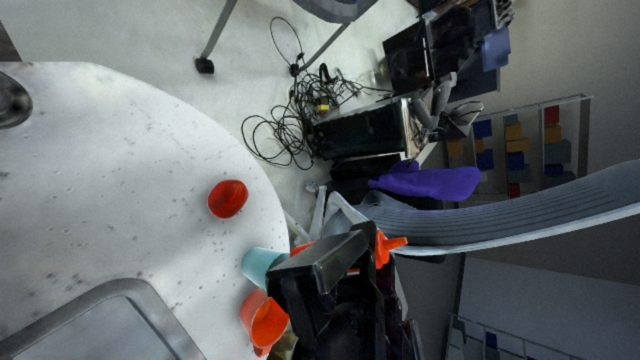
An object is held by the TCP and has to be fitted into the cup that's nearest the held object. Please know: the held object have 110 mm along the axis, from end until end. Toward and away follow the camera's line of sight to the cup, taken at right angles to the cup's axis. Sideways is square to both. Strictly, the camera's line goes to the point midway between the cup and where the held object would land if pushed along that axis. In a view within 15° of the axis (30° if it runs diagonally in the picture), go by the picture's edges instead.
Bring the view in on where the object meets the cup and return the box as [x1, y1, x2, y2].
[170, 140, 390, 360]
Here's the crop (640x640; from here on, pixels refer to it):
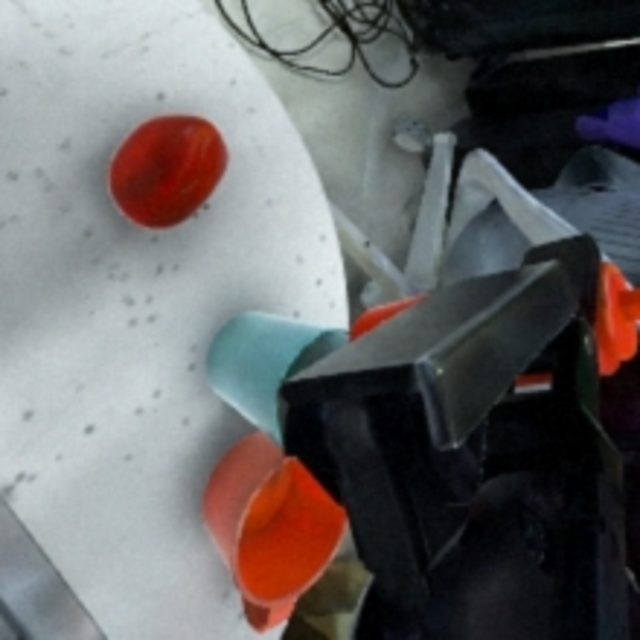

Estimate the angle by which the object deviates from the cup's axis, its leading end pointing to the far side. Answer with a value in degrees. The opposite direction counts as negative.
-2

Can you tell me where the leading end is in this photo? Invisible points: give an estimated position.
[377, 356]

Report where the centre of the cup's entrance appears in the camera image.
[328, 394]

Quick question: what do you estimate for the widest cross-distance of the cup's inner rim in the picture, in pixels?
132 px

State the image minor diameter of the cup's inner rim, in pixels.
89 px

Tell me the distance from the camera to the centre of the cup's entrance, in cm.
24.7 cm

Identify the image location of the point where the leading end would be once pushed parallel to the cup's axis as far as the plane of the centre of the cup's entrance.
[336, 342]

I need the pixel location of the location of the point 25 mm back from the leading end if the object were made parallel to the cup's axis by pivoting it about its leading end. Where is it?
[426, 374]

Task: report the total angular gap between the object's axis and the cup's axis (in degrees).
18 degrees

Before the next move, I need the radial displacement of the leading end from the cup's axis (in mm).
19.0 mm
